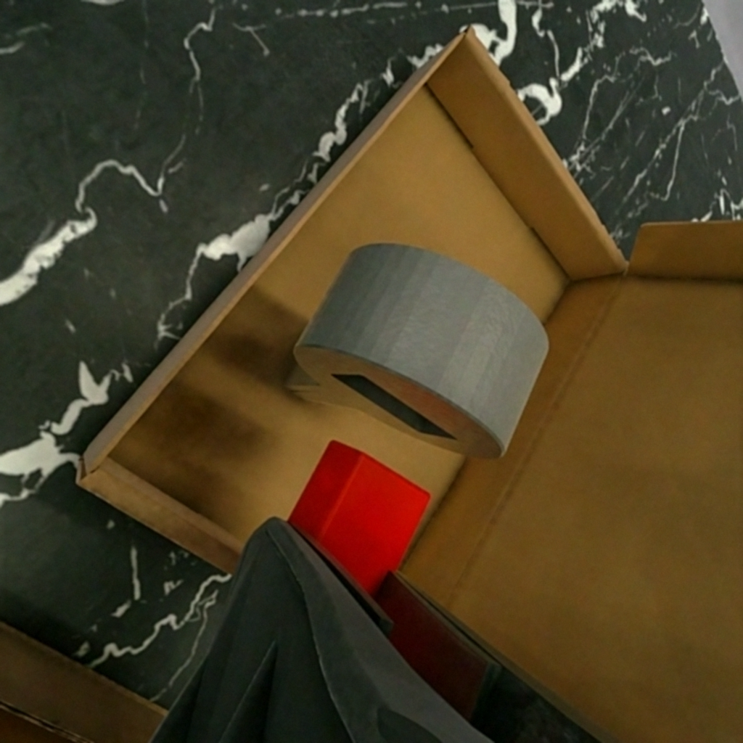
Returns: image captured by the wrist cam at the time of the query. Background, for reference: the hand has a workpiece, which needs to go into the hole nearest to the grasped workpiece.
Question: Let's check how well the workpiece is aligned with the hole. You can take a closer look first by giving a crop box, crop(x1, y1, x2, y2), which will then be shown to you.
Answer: crop(250, 350, 520, 620)
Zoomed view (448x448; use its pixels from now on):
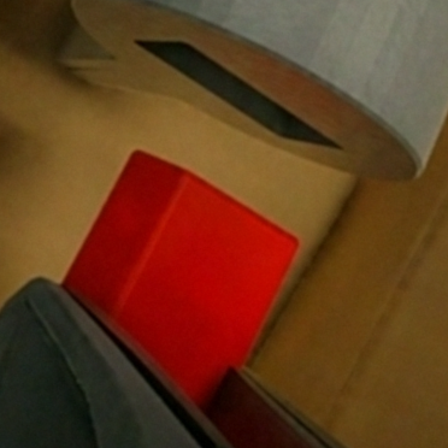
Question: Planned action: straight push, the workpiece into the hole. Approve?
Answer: No. Twist the workpiece 11.3° counterclockwise, as seen from its back end. Move the workpiece 4 mm left and 6 mm towards the camera. Then slide it straight in.
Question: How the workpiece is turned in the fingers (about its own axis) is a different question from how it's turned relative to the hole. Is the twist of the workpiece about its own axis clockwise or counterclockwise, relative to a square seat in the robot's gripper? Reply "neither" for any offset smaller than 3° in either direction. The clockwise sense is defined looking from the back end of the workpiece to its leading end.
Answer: clockwise
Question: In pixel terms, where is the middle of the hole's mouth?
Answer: [238, 95]
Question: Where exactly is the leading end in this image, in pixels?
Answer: [220, 194]
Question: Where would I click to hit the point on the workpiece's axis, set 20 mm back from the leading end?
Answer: [160, 314]
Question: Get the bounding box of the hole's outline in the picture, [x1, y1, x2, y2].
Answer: [130, 40, 348, 151]
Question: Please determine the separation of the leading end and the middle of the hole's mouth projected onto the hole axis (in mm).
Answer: 14 mm
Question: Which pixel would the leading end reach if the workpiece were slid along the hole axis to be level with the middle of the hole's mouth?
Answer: [259, 114]
